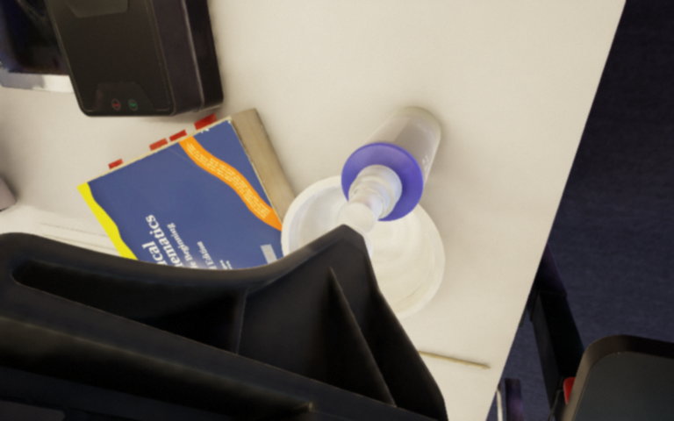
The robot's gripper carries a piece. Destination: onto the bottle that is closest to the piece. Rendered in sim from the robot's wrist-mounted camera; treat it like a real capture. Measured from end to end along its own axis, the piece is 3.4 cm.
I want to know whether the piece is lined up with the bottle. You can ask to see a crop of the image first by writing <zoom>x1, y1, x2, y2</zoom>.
<zoom>310, 180, 410, 280</zoom>
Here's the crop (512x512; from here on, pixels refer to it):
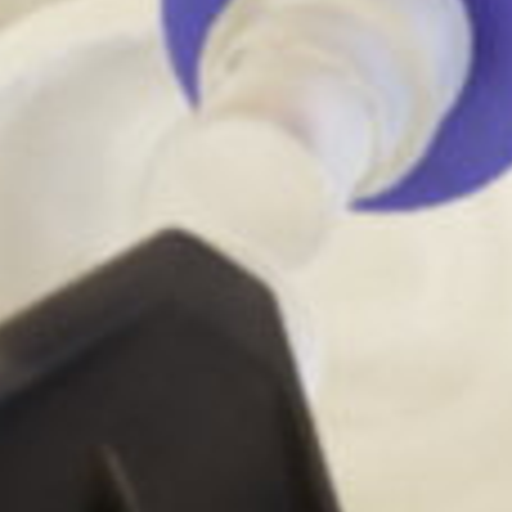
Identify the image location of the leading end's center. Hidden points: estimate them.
(199, 338)
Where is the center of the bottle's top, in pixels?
(246, 202)
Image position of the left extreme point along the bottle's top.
(159, 190)
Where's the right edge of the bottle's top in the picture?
(334, 215)
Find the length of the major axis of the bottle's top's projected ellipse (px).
181 px
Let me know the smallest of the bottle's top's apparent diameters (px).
155 px
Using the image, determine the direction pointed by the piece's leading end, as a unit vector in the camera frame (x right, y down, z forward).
[0.31, -0.41, 0.86]
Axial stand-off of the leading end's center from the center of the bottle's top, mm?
21.6 mm
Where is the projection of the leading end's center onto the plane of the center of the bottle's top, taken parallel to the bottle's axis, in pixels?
(263, 232)
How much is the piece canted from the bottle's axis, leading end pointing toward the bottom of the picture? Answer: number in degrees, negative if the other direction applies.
-1
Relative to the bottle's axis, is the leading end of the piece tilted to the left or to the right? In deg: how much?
0°
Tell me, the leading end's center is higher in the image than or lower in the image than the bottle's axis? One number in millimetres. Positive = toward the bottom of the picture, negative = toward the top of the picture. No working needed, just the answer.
+2.9
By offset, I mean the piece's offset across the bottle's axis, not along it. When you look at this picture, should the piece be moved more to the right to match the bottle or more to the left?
left
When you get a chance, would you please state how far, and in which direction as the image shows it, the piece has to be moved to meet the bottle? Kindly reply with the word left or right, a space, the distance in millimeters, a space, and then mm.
left 1.8 mm
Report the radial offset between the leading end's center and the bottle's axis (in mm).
3.4 mm
